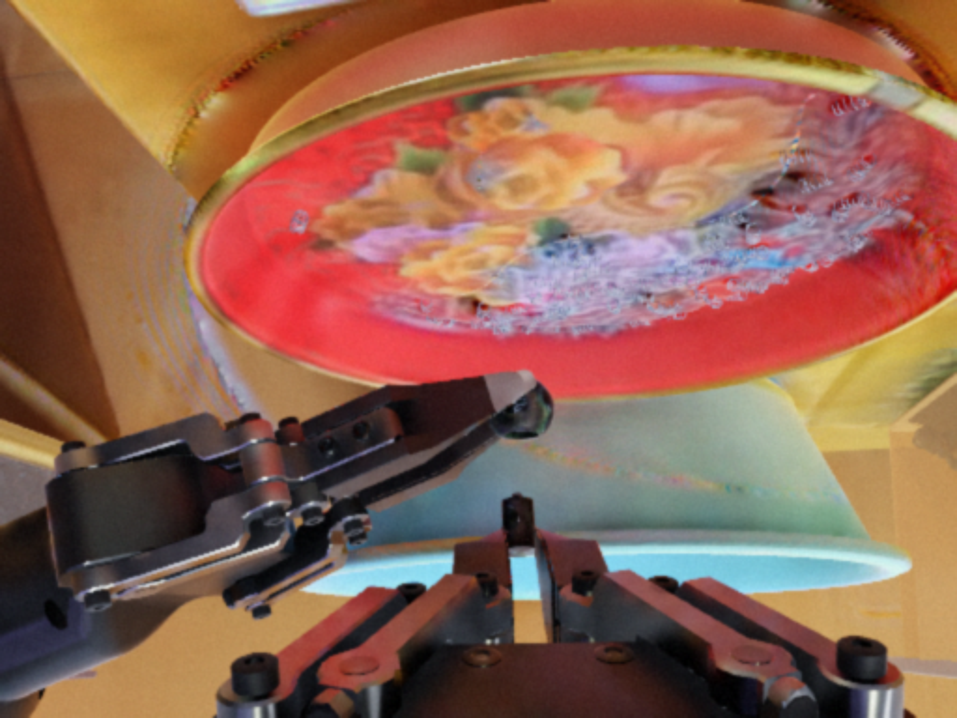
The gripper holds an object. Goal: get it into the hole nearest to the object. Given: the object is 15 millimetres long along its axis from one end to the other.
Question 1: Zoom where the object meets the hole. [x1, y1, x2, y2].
[430, 400, 620, 590]
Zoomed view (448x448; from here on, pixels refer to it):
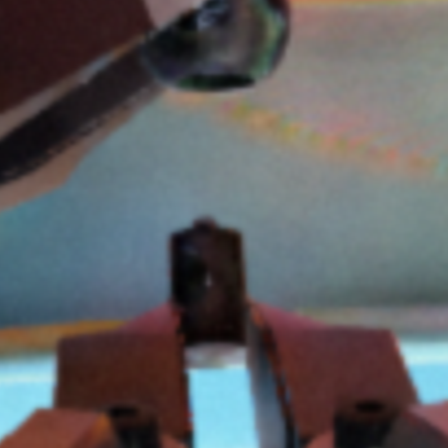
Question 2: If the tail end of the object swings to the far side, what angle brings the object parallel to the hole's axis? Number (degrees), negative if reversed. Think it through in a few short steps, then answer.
If it were straight, the object would be seen about 81° from end-on
It's seen about 70° from end-on
Its tail end leans 81 - 70 = 11° to the near side, so its leading end points to the far side
Answer: 11
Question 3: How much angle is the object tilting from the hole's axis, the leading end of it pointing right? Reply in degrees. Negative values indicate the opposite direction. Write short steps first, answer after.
Leading end at [204, 220]
10 mm back along its center line: [209, 308]
If it were straight, that would be at [207, 312]
The difference has a component of 1.5 px right
At about 9.24 px/mm, that's 1.5 / 9.24 = 0.2 mm
Its tail end leans asin(0.2 / 10) = 1° that way, so its leading end points left
Answer: -1
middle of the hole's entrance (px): [215, 82]
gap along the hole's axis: 15.6 mm
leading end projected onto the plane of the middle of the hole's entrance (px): [200, 82]
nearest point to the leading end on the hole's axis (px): [219, 220]
